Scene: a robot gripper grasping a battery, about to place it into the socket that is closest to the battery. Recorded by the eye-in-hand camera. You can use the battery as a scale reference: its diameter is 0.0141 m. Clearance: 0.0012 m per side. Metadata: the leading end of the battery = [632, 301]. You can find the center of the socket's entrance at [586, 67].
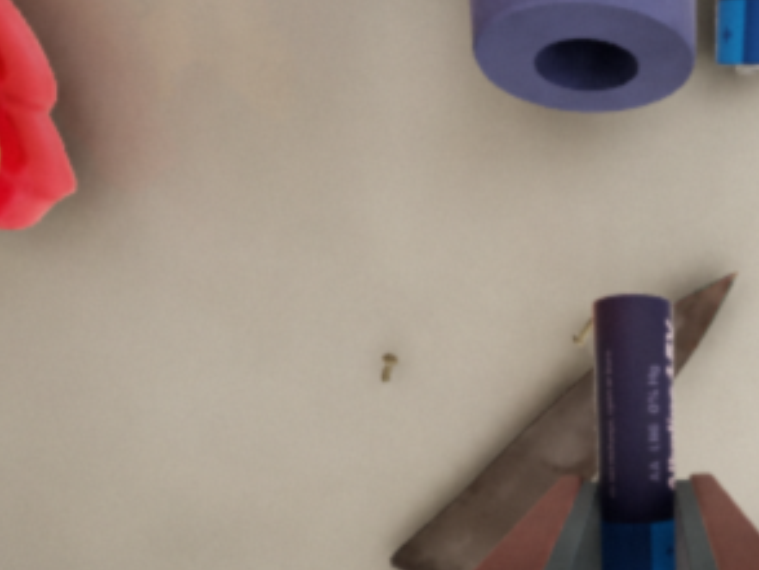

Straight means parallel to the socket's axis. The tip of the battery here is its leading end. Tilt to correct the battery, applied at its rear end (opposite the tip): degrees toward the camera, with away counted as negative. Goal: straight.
-5°
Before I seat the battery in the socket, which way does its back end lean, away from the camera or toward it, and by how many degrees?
Toward the camera, by 5 degrees.
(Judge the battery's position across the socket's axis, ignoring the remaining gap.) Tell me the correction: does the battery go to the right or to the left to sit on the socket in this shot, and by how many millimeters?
To the left, 6.3 millimeters
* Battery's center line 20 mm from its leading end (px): [635, 417]
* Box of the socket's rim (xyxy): [533, 38, 638, 90]
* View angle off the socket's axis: 66°
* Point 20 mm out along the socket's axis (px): [592, 203]
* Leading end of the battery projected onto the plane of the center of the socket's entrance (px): [626, 71]
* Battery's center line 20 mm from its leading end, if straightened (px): [635, 416]
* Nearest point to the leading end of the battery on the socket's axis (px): [595, 300]
